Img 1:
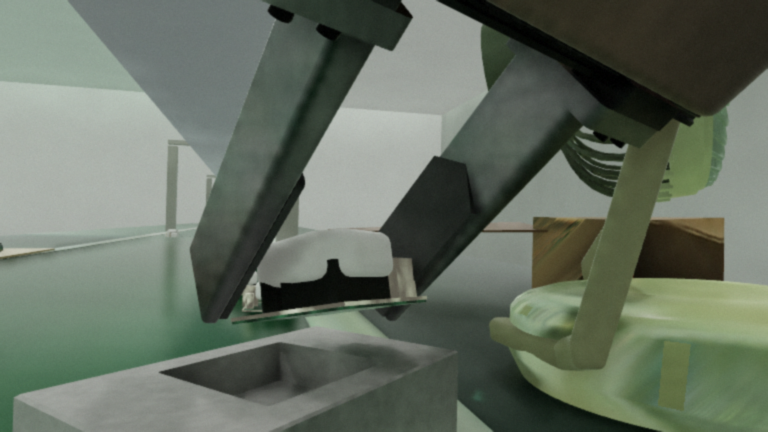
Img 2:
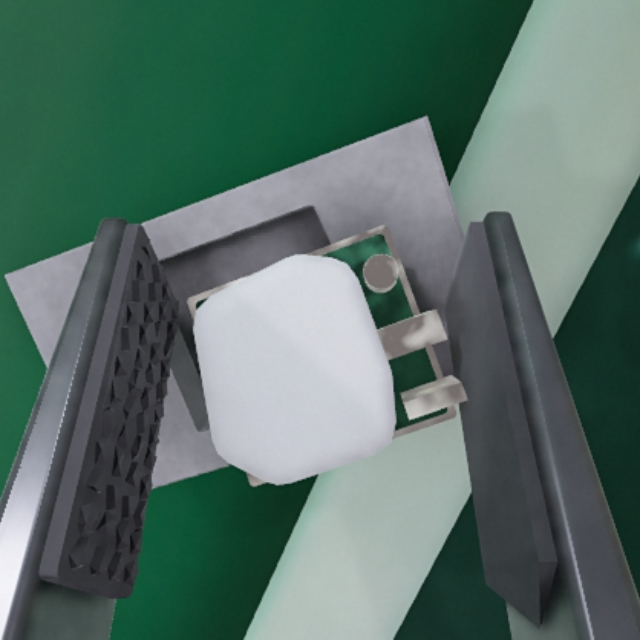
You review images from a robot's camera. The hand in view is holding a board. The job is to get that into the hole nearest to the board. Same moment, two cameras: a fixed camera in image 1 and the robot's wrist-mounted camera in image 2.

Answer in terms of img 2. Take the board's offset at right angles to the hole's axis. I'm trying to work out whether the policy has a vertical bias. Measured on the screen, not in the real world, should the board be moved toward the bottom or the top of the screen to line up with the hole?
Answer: Top

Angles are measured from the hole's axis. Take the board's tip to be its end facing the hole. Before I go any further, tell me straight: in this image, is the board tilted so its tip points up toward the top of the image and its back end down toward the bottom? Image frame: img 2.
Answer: No

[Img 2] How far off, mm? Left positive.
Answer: -16 mm

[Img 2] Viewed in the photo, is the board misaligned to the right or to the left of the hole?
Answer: Right

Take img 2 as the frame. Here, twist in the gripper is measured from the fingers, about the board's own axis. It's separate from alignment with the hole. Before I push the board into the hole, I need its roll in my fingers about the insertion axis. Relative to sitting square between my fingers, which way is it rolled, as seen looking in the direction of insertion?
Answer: Counterclockwise

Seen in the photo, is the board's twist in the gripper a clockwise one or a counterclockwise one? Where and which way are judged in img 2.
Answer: It's a counterclockwise twist.

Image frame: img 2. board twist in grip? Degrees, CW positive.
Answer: -19°
